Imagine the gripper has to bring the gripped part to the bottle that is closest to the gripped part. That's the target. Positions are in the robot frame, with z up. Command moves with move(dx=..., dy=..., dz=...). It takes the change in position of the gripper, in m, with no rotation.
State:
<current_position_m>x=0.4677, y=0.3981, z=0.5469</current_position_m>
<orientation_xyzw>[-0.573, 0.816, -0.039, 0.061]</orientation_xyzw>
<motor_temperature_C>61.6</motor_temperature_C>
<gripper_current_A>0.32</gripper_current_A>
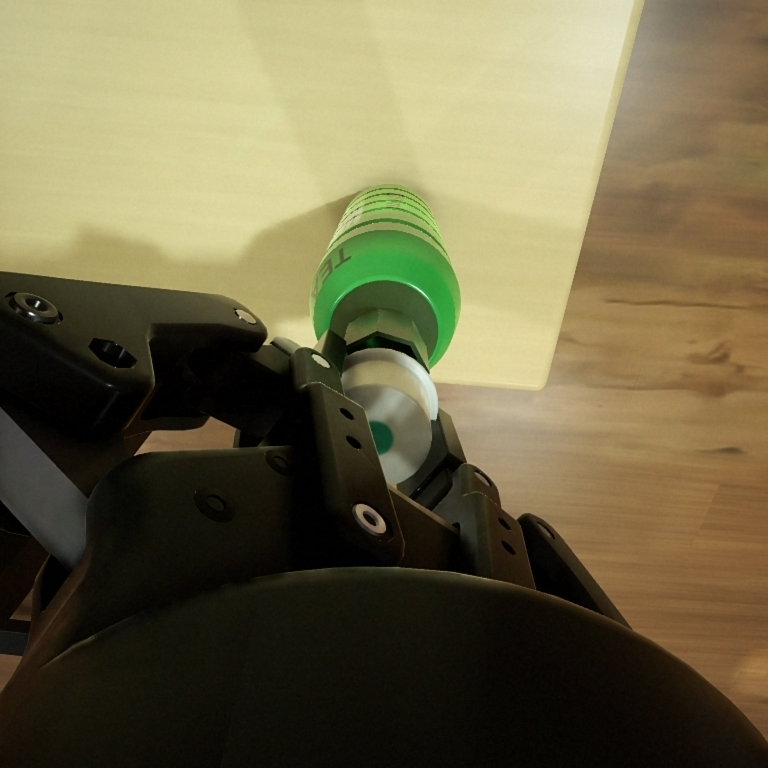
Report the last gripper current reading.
0.32 A
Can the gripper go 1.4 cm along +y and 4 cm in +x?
move(dx=0.0400, dy=0.0140, dz=0.0000)
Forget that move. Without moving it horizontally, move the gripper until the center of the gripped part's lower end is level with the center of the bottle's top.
move(dx=0.0000, dy=0.0000, dz=-0.0049)
